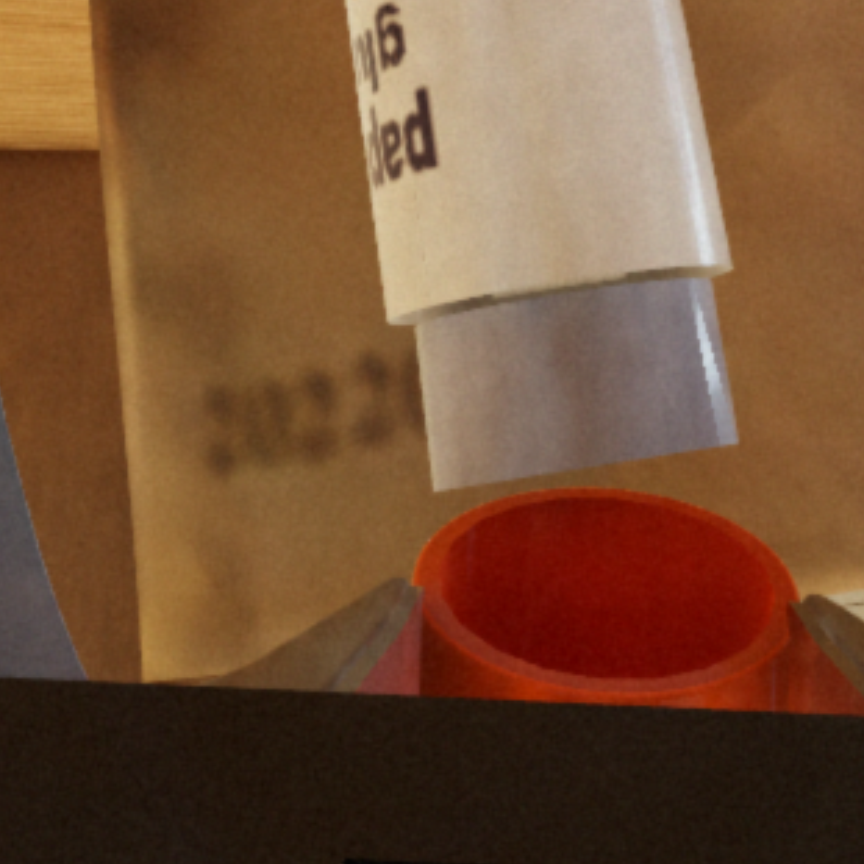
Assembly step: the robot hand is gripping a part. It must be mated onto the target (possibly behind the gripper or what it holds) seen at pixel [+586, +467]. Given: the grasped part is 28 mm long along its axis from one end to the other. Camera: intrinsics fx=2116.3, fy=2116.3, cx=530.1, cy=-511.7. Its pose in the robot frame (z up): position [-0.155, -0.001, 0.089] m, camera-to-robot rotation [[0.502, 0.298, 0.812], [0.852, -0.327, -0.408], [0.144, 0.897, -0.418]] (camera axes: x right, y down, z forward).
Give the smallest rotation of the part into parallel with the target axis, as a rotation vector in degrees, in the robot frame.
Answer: [-23, -17, 0]
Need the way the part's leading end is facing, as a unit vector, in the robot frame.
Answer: [-0.29, 0.38, -0.88]
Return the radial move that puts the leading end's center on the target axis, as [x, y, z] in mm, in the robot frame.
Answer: [0.1, -0.3, 0.0]
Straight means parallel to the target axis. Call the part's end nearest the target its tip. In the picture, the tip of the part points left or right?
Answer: right
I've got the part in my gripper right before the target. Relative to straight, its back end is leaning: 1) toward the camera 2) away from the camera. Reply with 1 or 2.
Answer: 2
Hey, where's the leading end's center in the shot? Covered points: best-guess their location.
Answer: (606, 581)
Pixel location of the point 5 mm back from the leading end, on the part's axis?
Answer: (602, 652)
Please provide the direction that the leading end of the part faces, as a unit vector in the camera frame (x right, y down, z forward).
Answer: [0.05, -1.00, -0.02]
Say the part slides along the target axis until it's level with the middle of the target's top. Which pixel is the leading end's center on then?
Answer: (590, 467)
